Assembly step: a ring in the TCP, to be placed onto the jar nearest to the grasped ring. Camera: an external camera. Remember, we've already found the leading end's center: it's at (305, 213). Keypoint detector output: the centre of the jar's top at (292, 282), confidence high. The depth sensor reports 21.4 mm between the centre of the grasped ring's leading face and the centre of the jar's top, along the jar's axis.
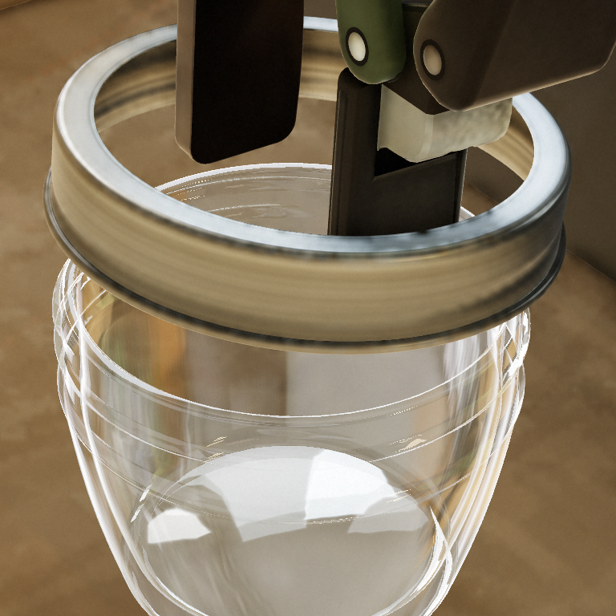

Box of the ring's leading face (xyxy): [43, 93, 565, 357]
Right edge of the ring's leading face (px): (564, 235)
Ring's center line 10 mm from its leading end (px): (311, 160)
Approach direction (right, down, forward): [-0.01, 0.80, 0.60]
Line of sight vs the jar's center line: 56 deg
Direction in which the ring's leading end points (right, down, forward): [-0.09, 0.83, 0.56]
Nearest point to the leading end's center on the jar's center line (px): (293, 179)
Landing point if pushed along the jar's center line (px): (303, 317)
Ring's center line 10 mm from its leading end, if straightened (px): (306, 162)
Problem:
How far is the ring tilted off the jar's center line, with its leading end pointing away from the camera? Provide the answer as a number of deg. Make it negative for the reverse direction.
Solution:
-3
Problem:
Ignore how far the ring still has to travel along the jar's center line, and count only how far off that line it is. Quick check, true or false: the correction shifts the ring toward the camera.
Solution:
False
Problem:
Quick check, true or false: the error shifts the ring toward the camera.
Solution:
True
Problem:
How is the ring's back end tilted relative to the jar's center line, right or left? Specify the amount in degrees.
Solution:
5 deg right
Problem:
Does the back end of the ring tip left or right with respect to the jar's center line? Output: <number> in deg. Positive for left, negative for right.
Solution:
-5
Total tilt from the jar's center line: 6 deg
